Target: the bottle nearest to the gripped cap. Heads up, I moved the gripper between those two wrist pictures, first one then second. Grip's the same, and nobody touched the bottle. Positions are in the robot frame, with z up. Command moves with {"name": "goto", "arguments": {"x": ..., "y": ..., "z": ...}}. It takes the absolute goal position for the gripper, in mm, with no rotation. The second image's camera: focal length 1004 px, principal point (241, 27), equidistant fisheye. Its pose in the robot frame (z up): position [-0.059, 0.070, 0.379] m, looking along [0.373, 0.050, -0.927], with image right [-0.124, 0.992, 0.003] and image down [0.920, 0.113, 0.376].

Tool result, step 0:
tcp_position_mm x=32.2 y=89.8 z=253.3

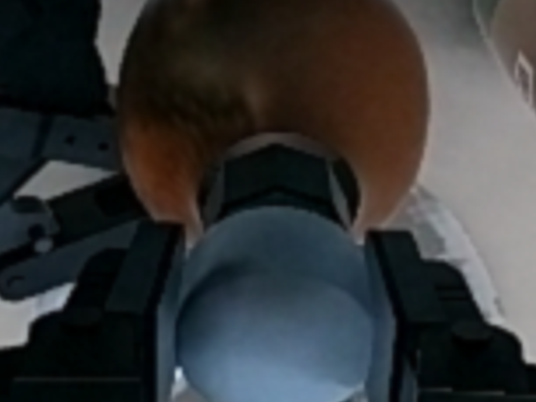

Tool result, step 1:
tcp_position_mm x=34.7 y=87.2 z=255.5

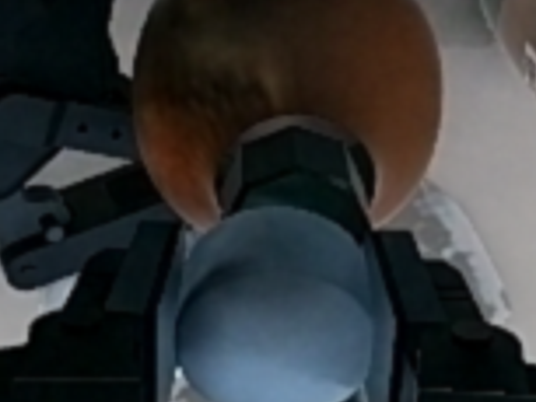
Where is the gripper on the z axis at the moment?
255.5

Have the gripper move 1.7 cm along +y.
{"name": "goto", "arguments": {"x": 34.7, "y": 104.2, "z": 255.5}}

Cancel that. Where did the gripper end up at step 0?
x=32.2 y=89.8 z=253.3
